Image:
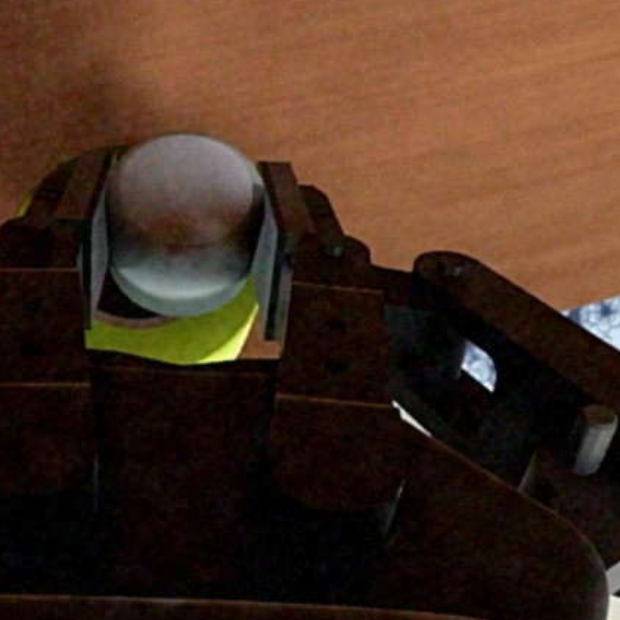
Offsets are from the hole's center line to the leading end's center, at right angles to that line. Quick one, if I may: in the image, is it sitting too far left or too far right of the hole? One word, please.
right
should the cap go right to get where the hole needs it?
no
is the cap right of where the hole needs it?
yes
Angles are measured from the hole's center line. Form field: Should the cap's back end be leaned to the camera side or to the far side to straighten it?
The back end should be leaned 5° to the camera side.
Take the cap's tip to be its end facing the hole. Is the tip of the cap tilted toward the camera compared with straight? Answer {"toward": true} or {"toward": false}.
{"toward": true}
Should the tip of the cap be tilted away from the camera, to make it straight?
Yes
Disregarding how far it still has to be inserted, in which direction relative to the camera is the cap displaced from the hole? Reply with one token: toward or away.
toward
